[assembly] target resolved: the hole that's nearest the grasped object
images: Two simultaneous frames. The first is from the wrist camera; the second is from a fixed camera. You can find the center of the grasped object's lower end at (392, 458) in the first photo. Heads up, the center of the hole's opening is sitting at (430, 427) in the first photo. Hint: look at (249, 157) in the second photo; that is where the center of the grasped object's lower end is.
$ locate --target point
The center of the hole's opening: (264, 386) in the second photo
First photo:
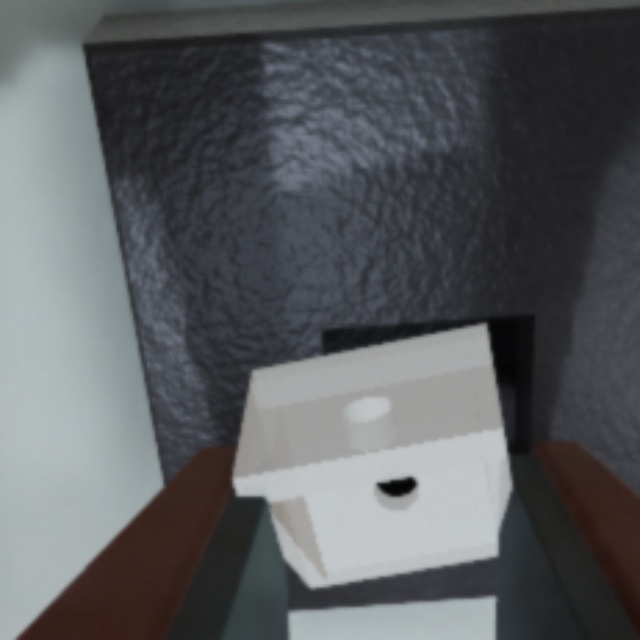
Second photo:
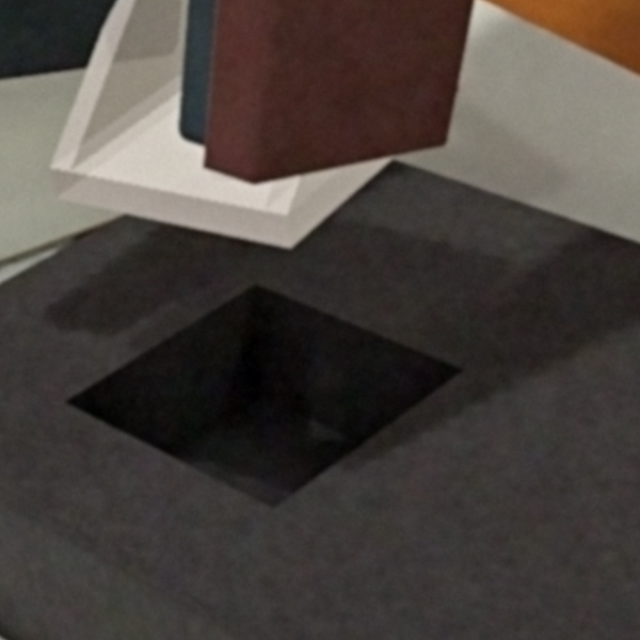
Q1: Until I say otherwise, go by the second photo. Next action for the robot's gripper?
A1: Swing the grasped object's back end 4° to the right, pivoting on its leading end. Roll it 9° clockwise, as seen from its back end. Shift the grasped object 7 mm toward the viewer. Then push it straight in.
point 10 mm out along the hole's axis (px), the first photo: (438, 470)
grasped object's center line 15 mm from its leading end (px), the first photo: (393, 544)
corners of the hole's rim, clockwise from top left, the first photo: (320, 329), (534, 314), (528, 515), (336, 528)
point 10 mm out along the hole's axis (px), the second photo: (258, 276)
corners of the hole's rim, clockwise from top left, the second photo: (64, 402), (256, 283), (464, 369), (273, 508)
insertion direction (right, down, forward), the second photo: [0.07, 0.84, 0.54]
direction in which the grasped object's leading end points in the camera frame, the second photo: [0.14, 0.84, 0.52]
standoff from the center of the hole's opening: 17 mm
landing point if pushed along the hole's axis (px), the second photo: (258, 339)
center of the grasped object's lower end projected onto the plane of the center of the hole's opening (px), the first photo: (382, 387)
